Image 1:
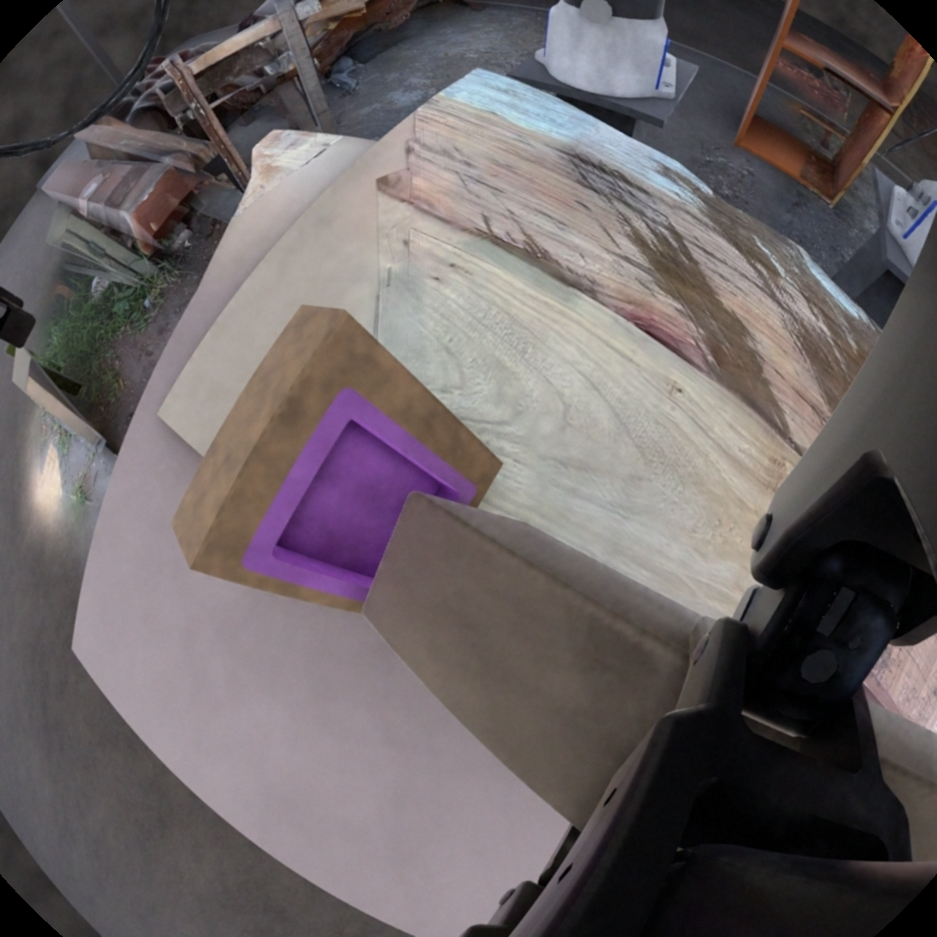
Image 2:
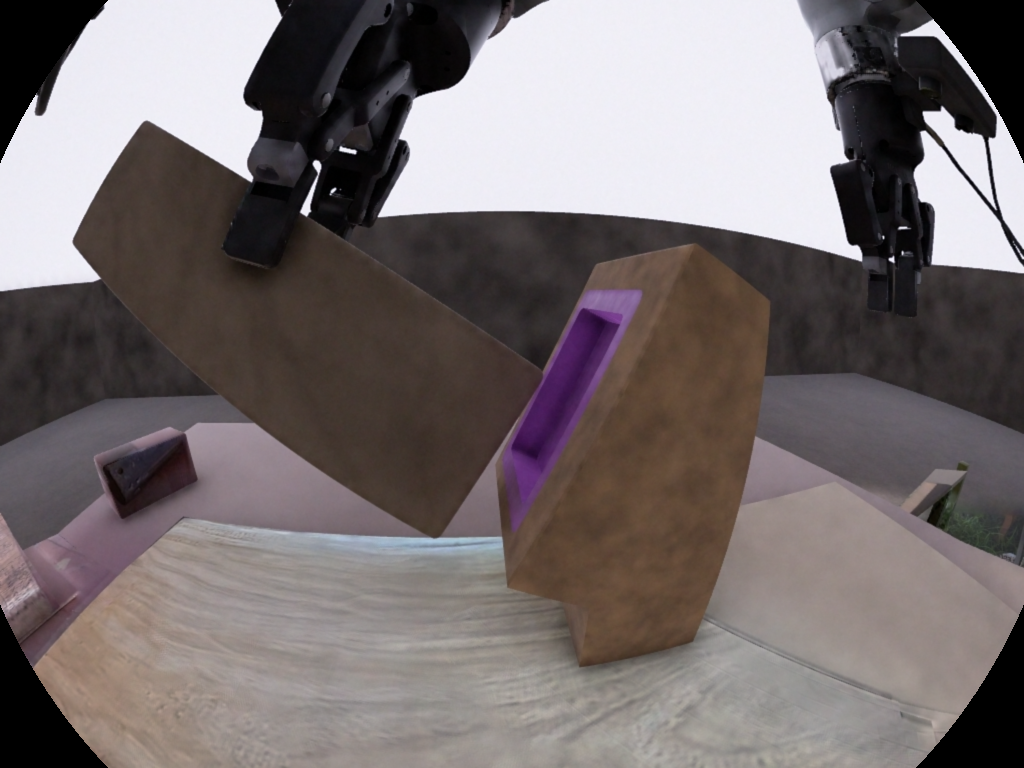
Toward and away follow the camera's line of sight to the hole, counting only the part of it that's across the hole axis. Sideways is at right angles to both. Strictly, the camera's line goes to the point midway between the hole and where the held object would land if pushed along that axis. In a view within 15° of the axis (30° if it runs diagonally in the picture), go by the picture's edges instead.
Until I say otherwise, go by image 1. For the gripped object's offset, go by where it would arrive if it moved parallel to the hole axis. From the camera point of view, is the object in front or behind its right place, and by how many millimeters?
Behind, 30 mm
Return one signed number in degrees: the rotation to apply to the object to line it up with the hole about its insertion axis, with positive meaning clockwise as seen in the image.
12.0
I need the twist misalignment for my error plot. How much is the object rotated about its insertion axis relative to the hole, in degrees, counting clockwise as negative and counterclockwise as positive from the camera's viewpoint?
12.0°
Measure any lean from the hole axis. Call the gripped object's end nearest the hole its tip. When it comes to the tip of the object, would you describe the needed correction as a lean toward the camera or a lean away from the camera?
Toward
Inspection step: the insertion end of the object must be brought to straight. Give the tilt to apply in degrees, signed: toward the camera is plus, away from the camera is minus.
8.4°
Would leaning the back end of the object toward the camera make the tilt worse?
Yes
